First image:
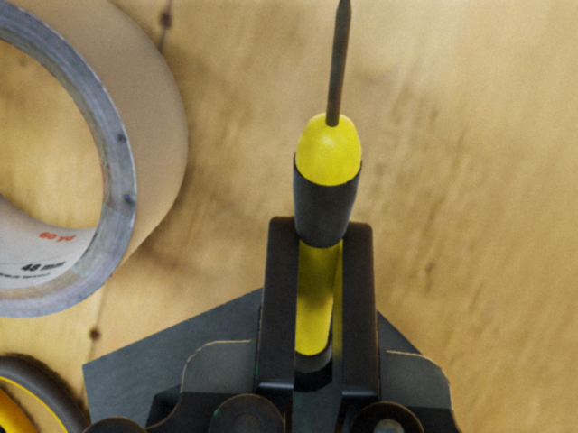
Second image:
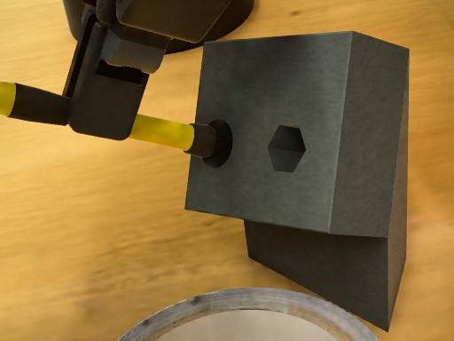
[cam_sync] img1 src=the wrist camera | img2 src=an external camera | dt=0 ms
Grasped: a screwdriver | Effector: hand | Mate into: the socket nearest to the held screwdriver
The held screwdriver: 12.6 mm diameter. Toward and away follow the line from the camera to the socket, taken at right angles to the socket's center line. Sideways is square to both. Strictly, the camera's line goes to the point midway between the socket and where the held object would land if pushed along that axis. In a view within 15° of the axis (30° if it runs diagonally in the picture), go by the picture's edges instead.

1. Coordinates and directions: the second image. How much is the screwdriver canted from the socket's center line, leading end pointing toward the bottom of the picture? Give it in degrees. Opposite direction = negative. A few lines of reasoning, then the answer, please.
Leading end at [209, 142]
50 mm back along its center line: [82, 115]
If it were straight, that would be at [96, 124]
The difference has a component of 7.4 px toward the top of the picture
At about 2.94 px/mm, that's 7.4 / 2.94 = 2.5 mm
Its rear end leans asin(2.5 / 50) = 3° that way, so its leading end points toward the bottom of the picture
So: 3

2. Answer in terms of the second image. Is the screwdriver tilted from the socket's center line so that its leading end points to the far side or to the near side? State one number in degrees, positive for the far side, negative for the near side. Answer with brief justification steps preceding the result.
If it were straight, the screwdriver would be seen about 50° from end-on
It's seen about 64° from end-on
Its rear end leans 64 - 50 = 14° to the far side, so its leading end points to the near side
So: -14
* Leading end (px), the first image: [306, 353]
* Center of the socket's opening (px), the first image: [307, 358]
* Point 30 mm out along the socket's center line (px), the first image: [281, 305]
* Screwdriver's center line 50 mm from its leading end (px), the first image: [318, 243]
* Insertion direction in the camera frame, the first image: [0.22, 0.57, 0.79]
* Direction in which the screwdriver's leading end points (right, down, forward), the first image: [-0.03, 0.60, 0.80]
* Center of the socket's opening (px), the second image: [216, 143]
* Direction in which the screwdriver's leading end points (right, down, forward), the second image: [0.87, 0.17, 0.47]
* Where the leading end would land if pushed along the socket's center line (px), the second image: [215, 143]
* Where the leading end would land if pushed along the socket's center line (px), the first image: [309, 357]
